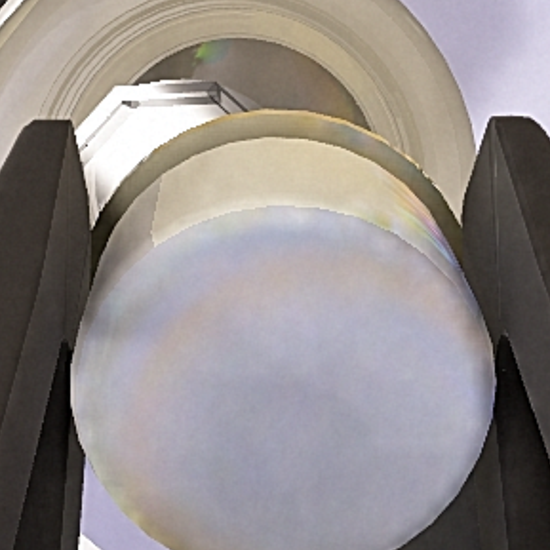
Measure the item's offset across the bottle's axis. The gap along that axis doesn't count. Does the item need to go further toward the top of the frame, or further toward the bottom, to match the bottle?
Further toward the top
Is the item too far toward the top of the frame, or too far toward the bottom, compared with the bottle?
Too far toward the bottom
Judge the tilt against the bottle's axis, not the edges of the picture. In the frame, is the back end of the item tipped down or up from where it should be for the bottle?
down
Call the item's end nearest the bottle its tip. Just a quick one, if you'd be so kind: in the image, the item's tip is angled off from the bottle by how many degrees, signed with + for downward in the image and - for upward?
-17°
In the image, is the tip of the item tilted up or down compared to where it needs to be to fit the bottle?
up
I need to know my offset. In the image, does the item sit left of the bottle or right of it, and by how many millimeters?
Right of it, 10.0 mm
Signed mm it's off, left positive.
-10.0 mm
